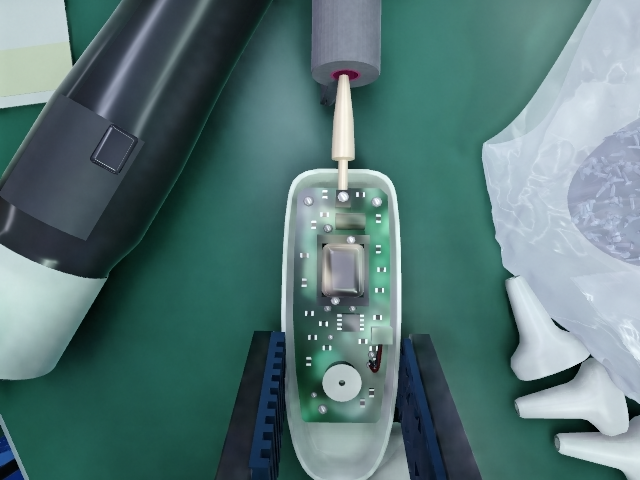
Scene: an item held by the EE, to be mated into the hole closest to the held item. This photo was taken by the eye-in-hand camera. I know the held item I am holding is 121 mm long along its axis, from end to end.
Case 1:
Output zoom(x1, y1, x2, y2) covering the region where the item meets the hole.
zoom(280, 20, 410, 150)
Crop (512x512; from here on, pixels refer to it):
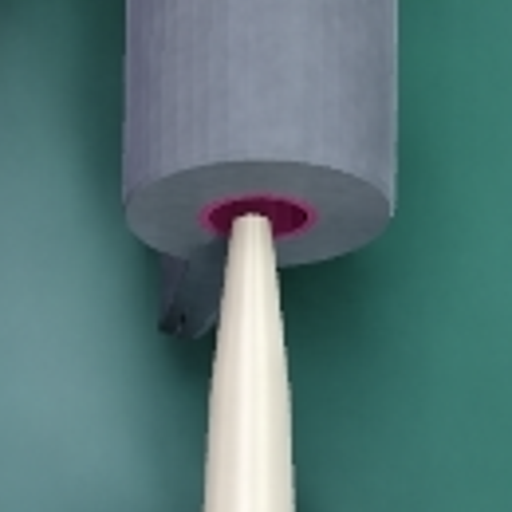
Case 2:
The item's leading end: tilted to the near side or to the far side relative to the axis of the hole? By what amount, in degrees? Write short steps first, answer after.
If it were straight, the item would be seen about 68° from end-on
It's seen about 67° from end-on
Its tail end leans 68 - 67 = 1° to the near side, so its leading end points to the far side
=> 1 degree to the far side
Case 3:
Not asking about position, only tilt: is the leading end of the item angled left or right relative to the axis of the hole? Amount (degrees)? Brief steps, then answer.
Leading end at (251, 222)
20 mm back along its center line: (249, 487)
If it were straight, that would be at (247, 488)
The difference has a component of 1.6 px right
At about 13.35 px/mm, that's 1.6 / 13.35 = 0.1 mm
Its tail end leans asin(0.1 / 20) = 0° that way
=> 0 degrees
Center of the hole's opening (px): (258, 218)
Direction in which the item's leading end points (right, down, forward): [0.01, -1.00, 0.02]
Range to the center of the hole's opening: 13.2 cm
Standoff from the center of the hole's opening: 1.3 mm
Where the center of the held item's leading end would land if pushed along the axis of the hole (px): (251, 205)
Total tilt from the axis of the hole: 1 degree
